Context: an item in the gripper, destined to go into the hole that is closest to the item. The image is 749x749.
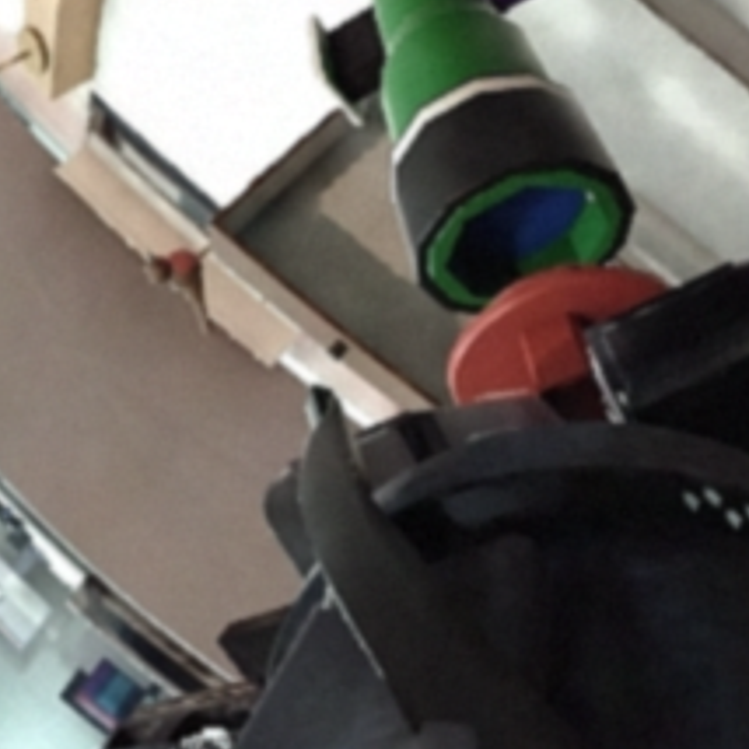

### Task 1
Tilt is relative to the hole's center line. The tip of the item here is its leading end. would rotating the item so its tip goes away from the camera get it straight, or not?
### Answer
no
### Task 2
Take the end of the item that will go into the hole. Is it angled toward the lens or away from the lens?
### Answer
Away from the lens
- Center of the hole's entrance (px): (528, 246)
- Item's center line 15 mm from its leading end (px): (575, 369)
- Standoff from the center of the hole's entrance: 25.1 mm
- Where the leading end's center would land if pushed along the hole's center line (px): (526, 245)
